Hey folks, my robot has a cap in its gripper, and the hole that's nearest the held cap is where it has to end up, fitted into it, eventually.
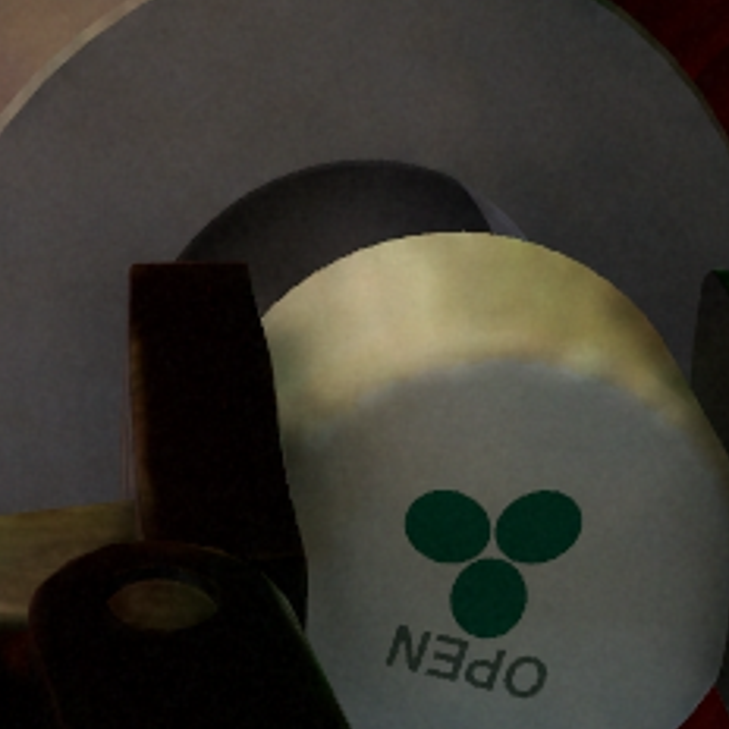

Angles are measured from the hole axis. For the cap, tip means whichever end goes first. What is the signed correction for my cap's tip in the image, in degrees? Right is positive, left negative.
-11°
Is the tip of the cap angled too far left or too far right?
Too far right
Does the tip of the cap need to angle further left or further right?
Further left
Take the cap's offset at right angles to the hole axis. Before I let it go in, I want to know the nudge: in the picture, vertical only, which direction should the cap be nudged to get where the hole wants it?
Down
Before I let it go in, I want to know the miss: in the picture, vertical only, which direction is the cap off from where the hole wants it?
Up
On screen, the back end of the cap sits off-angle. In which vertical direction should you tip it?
Up
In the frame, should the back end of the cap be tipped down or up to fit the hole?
up
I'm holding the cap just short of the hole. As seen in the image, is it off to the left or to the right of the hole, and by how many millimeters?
To the left, 1.4 mm
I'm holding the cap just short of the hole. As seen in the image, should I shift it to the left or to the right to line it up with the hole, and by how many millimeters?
To the right, 1.4 mm
